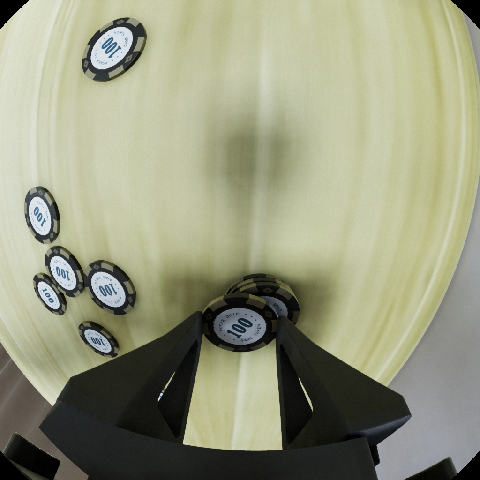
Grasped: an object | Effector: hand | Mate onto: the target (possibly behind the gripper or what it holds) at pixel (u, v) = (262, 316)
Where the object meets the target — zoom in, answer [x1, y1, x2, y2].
[100, 210, 330, 440]
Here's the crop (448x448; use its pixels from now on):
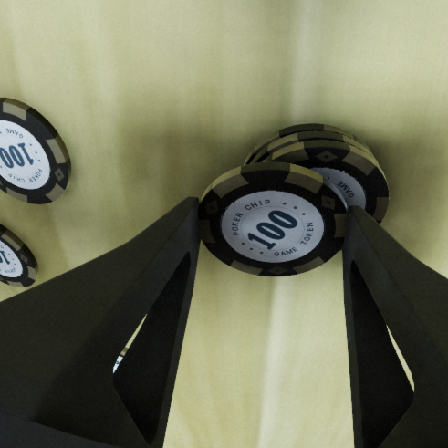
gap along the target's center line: 4.9 mm
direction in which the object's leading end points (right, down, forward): [0.03, -0.37, 0.93]
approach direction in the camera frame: [0.03, -0.36, 0.93]
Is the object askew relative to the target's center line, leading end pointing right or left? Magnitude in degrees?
0.0 degrees
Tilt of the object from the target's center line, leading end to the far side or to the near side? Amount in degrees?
0.5 degrees to the near side
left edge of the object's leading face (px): (198, 220)
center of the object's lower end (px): (272, 221)
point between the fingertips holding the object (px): (272, 220)
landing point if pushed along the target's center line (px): (273, 209)
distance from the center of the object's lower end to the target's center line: 12.2 mm
